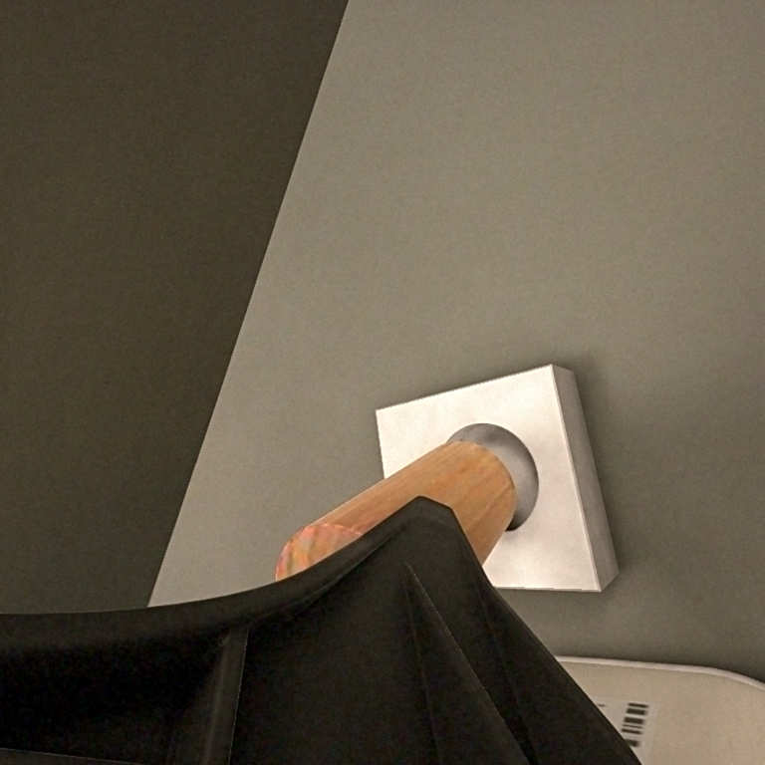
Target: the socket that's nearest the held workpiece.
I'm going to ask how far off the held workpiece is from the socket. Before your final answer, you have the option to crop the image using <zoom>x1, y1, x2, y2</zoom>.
<zoom>350, 380, 570, 600</zoom>
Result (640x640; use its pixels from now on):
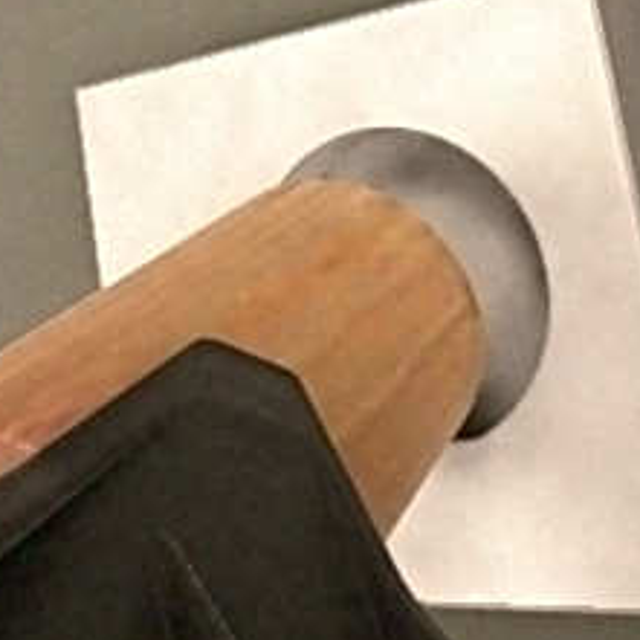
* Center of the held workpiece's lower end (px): (333, 325)
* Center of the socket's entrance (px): (389, 288)
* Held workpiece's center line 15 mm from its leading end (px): (297, 360)
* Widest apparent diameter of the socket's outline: 334 px
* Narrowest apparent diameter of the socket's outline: 292 px
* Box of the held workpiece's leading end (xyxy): [197, 178, 484, 469]
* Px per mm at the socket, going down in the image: 6.9
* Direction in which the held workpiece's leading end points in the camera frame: [0.48, -0.11, 0.87]
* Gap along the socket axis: 9 mm
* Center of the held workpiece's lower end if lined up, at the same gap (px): (359, 293)
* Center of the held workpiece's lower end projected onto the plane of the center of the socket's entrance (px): (363, 319)
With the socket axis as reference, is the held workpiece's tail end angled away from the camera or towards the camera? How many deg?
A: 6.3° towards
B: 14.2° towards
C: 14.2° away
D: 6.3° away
A
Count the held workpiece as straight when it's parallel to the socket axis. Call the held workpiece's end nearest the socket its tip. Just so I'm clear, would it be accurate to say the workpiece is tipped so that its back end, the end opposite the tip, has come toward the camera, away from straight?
Yes
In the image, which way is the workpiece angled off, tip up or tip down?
Tip up
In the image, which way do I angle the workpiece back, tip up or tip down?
Tip down
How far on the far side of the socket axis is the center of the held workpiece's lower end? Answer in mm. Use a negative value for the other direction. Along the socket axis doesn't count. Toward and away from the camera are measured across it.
5
